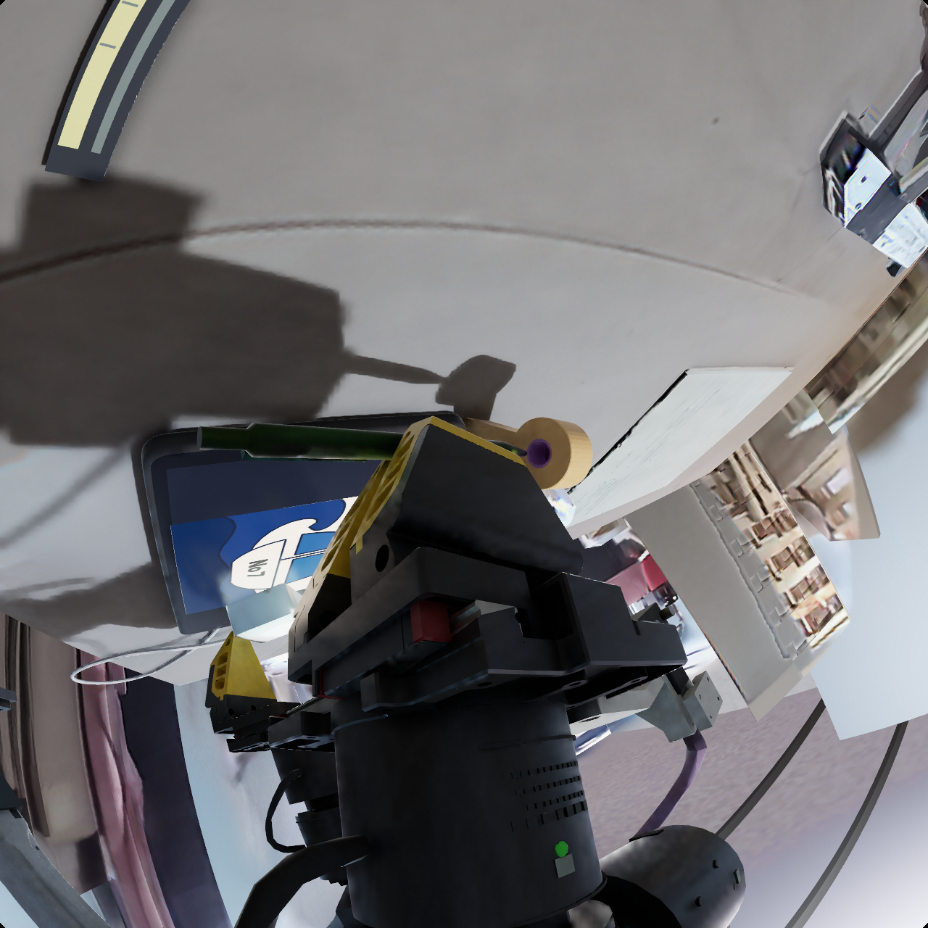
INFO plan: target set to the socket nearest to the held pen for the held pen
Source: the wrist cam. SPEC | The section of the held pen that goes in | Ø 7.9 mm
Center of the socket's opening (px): [539, 453]
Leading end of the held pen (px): [525, 453]
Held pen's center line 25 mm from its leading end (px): [493, 451]
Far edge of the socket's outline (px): [528, 452]
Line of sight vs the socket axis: 32 degrees
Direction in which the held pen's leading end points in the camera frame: [0.67, 0.01, 0.74]
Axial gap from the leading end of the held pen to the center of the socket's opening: 6 mm
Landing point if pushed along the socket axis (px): [532, 453]

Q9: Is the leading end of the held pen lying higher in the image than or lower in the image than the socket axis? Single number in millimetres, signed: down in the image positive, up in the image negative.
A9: 0

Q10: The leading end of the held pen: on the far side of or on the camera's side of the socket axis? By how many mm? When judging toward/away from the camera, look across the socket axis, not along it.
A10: 4 mm to the far side

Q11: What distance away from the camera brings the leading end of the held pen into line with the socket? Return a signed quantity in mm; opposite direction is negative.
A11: -4
